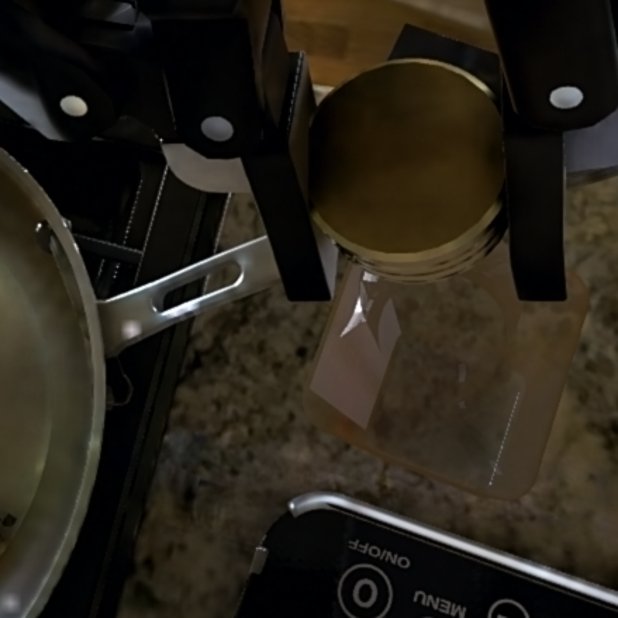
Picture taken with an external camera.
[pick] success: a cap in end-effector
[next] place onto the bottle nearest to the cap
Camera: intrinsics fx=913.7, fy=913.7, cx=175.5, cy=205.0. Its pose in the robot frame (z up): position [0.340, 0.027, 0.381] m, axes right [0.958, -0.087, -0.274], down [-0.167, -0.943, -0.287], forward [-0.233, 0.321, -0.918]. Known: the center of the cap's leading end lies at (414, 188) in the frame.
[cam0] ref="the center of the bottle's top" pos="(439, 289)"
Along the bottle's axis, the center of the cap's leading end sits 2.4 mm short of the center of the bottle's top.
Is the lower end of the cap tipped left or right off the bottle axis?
Right
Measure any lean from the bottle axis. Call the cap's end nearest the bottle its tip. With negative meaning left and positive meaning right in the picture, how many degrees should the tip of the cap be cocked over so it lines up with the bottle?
-5°
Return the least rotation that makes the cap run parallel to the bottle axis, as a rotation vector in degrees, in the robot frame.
[0, 5, 0]
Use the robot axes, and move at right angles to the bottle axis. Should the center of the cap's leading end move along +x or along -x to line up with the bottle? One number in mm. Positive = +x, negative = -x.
+1
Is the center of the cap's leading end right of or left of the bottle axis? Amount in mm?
2 mm left
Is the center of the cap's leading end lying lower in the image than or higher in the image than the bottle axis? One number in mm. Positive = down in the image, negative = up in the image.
-16
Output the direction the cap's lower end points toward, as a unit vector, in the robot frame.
[0.08, 0.00, -1.00]
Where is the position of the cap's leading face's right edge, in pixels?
(517, 177)
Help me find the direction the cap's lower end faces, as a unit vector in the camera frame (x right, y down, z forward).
[0.35, 0.27, 0.90]
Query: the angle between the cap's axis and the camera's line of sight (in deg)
18
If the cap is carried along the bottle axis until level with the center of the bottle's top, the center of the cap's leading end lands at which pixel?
(415, 193)
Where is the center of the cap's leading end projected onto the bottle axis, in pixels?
(439, 286)
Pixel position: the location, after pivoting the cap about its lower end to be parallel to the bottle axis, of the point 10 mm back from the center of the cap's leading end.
(412, 168)
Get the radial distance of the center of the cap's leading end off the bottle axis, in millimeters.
16
